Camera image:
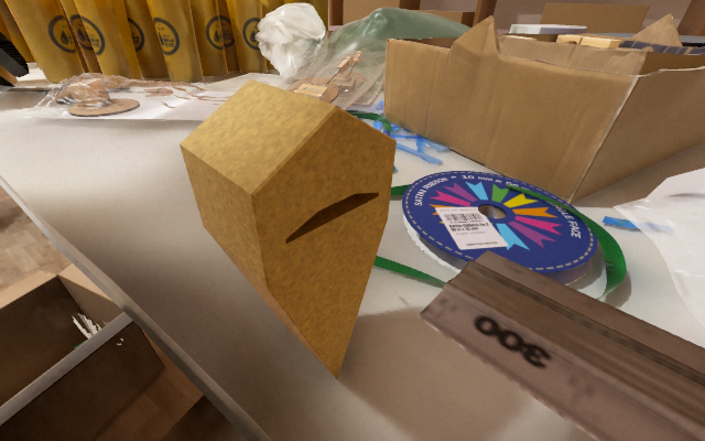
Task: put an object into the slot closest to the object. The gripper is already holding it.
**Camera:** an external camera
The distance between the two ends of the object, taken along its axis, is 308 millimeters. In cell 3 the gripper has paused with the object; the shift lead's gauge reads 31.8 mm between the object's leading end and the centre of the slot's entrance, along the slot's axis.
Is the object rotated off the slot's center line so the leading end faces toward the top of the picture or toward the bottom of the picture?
Down

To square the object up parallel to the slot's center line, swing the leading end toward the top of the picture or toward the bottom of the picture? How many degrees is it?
Up, 2°

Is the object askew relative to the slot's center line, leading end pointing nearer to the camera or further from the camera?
Further

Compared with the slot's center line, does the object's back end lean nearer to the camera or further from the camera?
Nearer

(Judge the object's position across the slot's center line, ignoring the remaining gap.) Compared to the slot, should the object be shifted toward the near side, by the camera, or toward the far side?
Toward the near side, 12.5 mm.

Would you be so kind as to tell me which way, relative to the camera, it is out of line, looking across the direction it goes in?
Away from the camera

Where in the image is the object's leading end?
(457, 276)

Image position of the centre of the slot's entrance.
(337, 209)

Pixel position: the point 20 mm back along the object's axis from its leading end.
(547, 324)

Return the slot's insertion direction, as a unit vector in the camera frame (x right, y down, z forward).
[-0.71, -0.42, 0.57]

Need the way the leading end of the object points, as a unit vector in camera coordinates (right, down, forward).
[-0.70, -0.38, 0.61]

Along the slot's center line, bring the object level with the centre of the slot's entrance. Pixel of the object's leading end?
(361, 220)

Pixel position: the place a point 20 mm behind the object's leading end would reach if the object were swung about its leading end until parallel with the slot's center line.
(545, 327)
